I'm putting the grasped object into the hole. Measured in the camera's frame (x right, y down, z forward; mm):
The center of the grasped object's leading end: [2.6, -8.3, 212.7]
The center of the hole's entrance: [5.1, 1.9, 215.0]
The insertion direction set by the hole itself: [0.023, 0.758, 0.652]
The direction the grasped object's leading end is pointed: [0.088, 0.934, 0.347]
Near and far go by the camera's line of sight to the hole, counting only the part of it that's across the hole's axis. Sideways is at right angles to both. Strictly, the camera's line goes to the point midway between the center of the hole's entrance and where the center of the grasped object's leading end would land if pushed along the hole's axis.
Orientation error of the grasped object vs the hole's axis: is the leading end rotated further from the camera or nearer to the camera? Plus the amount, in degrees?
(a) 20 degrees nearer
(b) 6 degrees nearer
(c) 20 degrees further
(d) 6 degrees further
a

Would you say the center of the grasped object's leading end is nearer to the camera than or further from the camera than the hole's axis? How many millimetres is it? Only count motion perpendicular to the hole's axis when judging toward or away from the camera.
4.9 mm further

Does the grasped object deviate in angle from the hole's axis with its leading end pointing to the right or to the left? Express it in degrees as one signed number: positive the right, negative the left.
4

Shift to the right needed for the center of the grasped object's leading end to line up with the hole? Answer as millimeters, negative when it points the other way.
2.2
